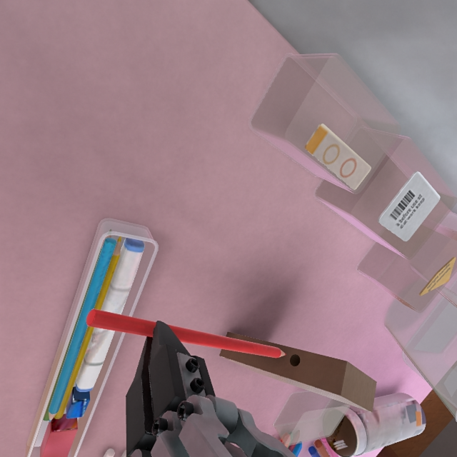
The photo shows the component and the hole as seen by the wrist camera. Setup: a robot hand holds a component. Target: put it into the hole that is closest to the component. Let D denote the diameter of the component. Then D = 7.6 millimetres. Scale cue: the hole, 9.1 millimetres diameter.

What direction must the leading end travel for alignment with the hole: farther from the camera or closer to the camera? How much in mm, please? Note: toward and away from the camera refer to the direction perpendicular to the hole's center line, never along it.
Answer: 5.3 mm closer
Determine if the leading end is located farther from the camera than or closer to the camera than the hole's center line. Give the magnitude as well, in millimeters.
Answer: 5.3 mm farther
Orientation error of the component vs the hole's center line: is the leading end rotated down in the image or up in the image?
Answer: up
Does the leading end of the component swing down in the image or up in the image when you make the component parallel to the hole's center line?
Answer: down
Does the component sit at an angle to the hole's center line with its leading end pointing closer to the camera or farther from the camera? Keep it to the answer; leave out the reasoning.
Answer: farther
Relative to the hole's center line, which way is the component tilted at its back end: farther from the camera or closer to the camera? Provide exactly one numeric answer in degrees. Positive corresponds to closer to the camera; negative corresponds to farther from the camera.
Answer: +5
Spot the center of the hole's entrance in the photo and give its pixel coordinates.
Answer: (295, 360)
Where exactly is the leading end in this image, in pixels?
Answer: (285, 354)
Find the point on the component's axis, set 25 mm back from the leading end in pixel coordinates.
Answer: (268, 351)
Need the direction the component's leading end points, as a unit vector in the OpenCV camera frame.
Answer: [0.63, 0.36, 0.69]
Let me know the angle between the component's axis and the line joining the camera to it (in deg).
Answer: 30
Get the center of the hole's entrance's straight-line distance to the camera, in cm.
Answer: 28.0 cm
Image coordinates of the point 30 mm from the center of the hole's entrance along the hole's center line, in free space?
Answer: (274, 348)
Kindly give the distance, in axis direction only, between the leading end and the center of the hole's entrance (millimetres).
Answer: 6.6
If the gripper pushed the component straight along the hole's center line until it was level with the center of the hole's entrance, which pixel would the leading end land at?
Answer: (290, 356)
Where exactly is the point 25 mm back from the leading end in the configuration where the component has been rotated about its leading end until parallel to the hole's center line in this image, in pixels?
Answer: (268, 344)
